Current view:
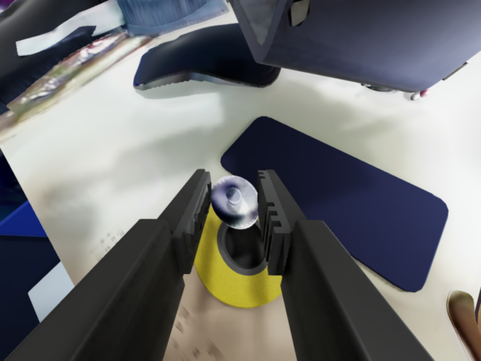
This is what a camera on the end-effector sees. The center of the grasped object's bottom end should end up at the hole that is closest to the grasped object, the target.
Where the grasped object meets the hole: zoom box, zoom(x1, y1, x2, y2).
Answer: zoom(150, 130, 320, 300)
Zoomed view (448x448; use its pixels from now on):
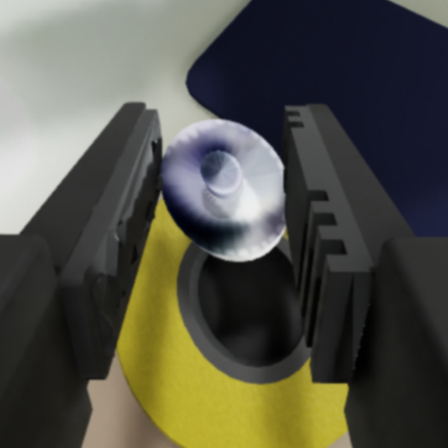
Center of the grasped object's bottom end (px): [229, 196]
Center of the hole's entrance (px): [246, 295]
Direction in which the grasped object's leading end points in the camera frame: [0.00, 0.32, 0.95]
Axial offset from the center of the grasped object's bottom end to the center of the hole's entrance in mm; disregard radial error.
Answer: Can't tell exactly from nearly end-on: about 22 to 33 mm. A look from the side would help.
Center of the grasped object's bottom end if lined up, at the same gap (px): [232, 291]
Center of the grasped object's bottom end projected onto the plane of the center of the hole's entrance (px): [243, 222]
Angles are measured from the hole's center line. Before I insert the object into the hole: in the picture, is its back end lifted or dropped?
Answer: Dropped
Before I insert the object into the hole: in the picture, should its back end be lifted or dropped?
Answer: Lifted
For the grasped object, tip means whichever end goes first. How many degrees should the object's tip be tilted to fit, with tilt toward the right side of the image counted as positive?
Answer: 6°
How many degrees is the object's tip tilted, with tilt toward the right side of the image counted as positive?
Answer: -6°
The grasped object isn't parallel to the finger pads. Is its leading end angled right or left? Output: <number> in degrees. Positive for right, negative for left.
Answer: 1
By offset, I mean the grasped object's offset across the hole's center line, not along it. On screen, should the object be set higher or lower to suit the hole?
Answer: lower
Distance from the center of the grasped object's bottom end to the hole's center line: 16.9 mm
